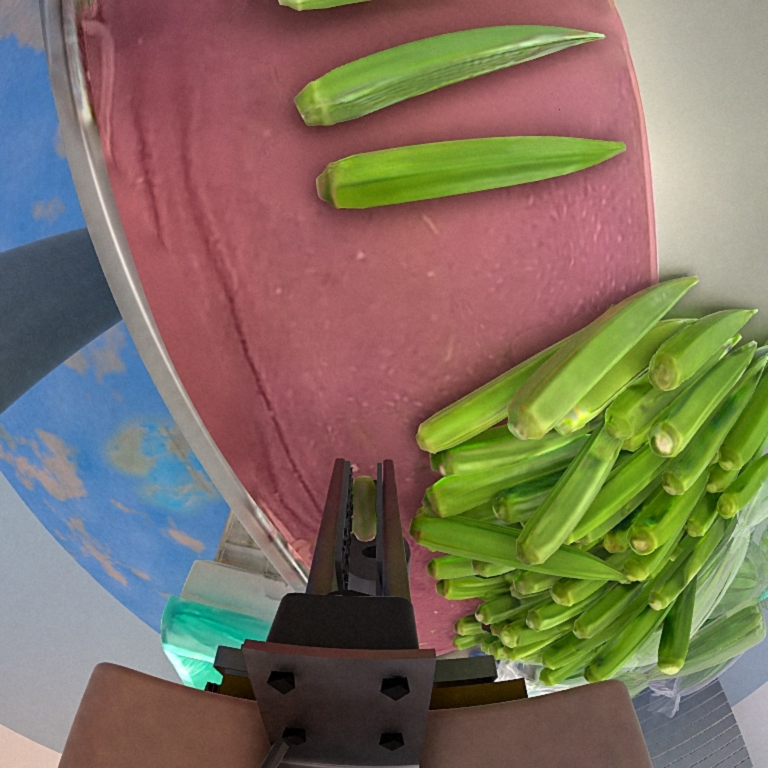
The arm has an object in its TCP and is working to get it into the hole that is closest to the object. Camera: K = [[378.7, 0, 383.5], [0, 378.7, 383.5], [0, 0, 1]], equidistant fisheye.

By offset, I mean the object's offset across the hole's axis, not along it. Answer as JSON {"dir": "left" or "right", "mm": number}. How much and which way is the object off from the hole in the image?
{"dir": "left", "mm": 4.0}
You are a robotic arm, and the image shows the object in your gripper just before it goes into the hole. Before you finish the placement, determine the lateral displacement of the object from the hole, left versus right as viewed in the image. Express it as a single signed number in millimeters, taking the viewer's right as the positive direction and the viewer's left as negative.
-4.0 mm
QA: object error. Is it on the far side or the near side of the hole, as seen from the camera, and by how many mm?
Near side, 8.0 mm
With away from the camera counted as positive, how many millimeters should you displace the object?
8.0 mm
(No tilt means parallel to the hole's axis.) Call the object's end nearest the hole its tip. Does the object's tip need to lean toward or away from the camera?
It needs to lean away from the camera.
